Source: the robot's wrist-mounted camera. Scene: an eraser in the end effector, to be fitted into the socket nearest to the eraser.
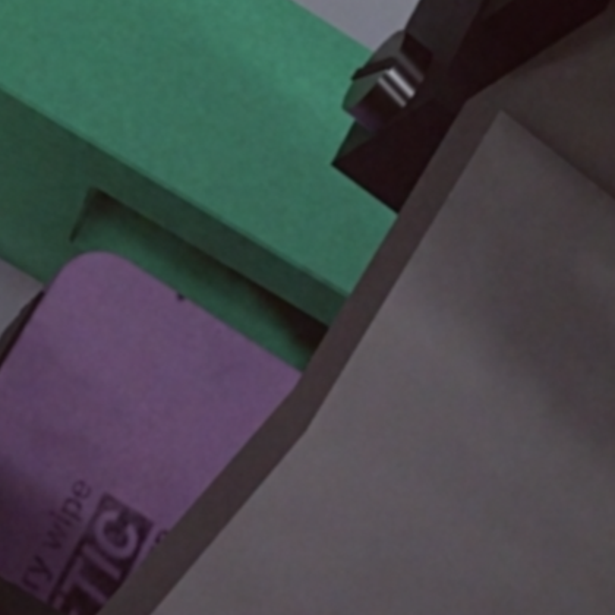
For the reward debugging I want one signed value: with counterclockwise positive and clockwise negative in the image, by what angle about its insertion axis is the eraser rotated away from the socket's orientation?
-7°
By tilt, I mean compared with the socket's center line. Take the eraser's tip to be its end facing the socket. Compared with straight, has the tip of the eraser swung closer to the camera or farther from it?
farther
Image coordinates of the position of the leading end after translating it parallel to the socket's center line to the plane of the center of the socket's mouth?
(237, 251)
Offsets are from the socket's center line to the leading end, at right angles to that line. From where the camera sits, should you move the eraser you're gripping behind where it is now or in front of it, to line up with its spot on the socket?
Behind
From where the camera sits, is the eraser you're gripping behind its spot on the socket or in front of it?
In front
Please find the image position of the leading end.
(193, 333)
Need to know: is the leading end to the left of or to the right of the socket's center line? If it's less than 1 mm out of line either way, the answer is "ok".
right
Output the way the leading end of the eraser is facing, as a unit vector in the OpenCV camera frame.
[0.43, -0.82, 0.38]
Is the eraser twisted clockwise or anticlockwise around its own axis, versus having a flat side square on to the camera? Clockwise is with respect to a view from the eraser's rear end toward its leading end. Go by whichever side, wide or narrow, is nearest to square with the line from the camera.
clockwise
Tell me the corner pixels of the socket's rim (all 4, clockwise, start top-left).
(91, 184), (363, 347), (301, 379), (65, 240)
